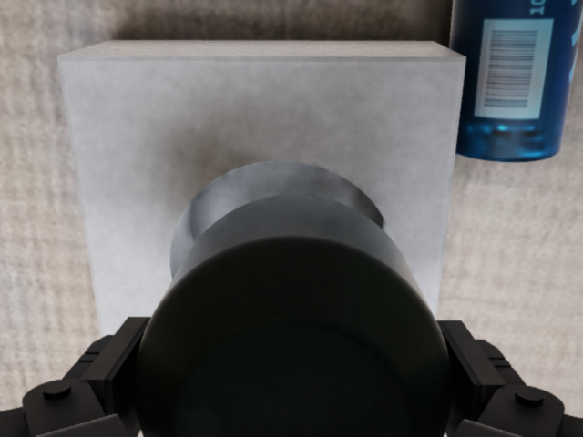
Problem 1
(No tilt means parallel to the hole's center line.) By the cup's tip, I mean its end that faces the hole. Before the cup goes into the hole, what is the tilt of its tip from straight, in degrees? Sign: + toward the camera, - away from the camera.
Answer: -13°
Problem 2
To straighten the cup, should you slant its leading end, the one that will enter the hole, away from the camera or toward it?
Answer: toward
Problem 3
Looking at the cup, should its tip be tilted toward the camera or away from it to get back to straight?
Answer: toward
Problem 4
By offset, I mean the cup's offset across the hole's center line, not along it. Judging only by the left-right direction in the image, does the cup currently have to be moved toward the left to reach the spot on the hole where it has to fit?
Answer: Yes
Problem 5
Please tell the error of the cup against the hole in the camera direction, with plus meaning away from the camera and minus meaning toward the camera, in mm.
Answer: +3.9 mm
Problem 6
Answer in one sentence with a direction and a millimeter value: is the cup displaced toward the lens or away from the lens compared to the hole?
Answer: It is displaced 3.9 mm away from the lens.
